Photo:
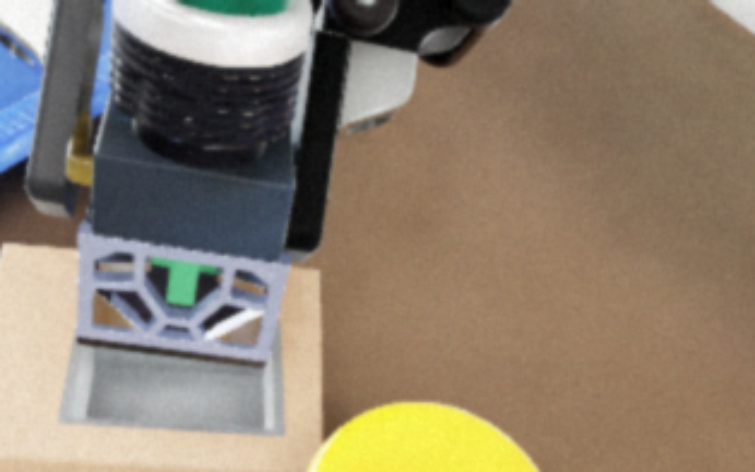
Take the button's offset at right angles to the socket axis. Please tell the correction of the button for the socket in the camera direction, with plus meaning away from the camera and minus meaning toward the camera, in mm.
-2.4 mm
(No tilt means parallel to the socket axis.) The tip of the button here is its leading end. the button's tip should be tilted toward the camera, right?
no
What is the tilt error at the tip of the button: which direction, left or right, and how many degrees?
Left, 5°
